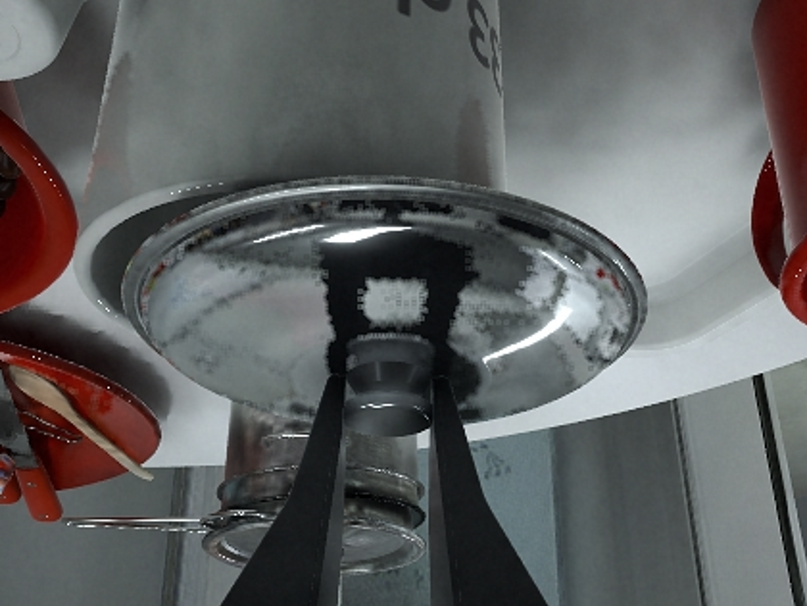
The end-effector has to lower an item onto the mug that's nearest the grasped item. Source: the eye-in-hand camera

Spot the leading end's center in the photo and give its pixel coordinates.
x=391, y=317
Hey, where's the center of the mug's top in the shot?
x=302, y=297
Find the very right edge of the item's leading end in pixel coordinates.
x=637, y=328
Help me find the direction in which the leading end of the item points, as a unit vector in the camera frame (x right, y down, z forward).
[-0.02, -0.88, 0.48]
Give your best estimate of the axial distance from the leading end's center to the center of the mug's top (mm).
6.1 mm
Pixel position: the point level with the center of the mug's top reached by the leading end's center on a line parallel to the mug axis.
x=391, y=288
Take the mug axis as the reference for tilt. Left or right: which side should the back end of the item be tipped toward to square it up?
Right
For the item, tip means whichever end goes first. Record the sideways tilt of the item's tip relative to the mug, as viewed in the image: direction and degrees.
Right, 1.9°
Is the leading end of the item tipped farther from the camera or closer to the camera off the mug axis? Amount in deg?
Farther, 1.2 degrees
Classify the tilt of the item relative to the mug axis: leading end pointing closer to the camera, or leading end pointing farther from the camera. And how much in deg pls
Farther, 1.2 degrees
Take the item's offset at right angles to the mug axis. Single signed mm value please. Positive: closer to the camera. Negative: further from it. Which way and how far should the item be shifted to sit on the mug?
-4.8
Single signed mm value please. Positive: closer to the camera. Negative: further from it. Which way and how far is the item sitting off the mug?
4.8
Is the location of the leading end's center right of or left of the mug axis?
Right
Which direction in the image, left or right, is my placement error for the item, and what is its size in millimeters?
Right, 16.7 mm
